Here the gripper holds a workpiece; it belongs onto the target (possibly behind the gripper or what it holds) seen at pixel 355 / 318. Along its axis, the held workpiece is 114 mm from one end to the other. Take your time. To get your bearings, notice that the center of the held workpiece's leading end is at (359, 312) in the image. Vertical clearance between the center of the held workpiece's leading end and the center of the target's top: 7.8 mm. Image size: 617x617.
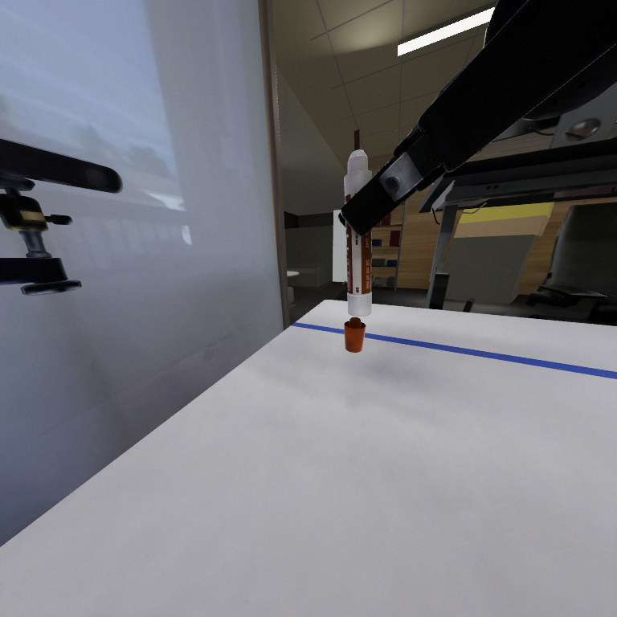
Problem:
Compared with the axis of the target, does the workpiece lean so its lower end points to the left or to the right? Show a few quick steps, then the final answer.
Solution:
Lower end at (359, 312)
50 mm back along its center line: (358, 245)
If it were straight, that would be at (364, 245)
The difference has a component of 5.5 px to the left
At about 1.48 px/mm, that's 5.5 / 1.48 = 3.7 mm
Its top leans asin(3.7 / 50) = 4° that way, so its lower end points to the right
Final answer: Right

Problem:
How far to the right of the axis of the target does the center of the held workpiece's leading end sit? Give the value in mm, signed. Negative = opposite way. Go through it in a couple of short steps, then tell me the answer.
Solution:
Lower end at (359, 312), target at (355, 318)
Gap along the axis ≈ 7.8 mm
Pushed straight on, it lands at (358, 322)
Its miss has a component of 3.9 px to the right
Scale that way ≈ 1.27 px/mm
Offset = 3.9 / 1.27 = 3.1 mm
Final answer: 3.1

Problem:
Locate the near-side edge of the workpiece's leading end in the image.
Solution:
(359, 316)

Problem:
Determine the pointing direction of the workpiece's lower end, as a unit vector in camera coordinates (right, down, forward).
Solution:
[0.10, 0.95, 0.31]
